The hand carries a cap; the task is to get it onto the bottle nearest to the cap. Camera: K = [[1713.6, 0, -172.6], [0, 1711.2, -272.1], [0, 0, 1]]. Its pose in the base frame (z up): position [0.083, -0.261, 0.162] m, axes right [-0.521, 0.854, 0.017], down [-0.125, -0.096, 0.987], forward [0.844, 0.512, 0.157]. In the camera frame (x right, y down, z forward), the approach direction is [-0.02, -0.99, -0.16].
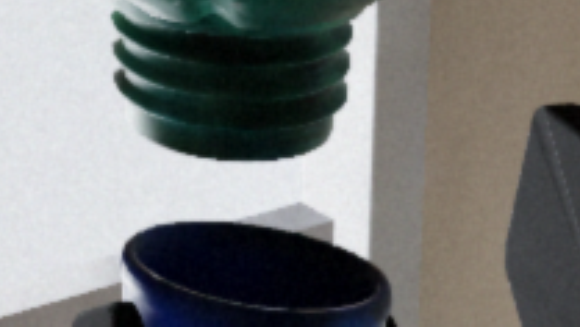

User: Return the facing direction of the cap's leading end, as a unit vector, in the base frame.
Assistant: [0.06, 0.13, -0.99]
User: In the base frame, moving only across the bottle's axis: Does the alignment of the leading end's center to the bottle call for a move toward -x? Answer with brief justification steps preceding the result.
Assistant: Move to the right ≈ -3.8 mm, along [-0.71, 0.70, 0.00]
Move away from the viewer ≈ 7.8 mm, along [0.70, 0.71, 0.00]
x: -3.8 × -0.71 + 7.8 × 0.7 = 8.2 mm
Answer: no
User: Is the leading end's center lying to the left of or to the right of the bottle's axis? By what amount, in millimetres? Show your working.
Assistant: Leading end at (254, 263), bottle at (228, 122)
Gap along the axis ≈ 16.1 mm
Pushed straight on, it lands at (257, 146)
Its miss has a component of 29.7 px to the right
Scale that way ≈ 7.83 px/mm
Offset = 29.7 / 7.83 = 3.8 mm
Answer: right, 3.8 mm
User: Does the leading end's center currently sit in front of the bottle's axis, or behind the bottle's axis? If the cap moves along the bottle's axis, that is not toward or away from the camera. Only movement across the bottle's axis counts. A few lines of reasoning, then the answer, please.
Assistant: Leading end at (254, 263), bottle at (228, 122)
Gap along the axis ≈ 16.1 mm
Pushed straight on, it lands at (257, 146)
Its miss has a component of 22.6 px toward the viewer
Scale that way ≈ 2.91 px/mm
Offset = 22.6 / 2.91 = 7.8 mm
Answer: in front
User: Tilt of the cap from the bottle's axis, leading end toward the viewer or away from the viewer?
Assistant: away
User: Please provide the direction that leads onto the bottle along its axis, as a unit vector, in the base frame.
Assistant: [0.00, 0.00, -1.00]
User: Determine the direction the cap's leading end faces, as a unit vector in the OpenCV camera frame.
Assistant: [0.07, -1.00, -0.04]
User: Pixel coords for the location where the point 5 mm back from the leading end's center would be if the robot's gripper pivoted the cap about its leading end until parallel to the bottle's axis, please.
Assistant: (253, 299)
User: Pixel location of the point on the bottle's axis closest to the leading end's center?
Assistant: (225, 235)
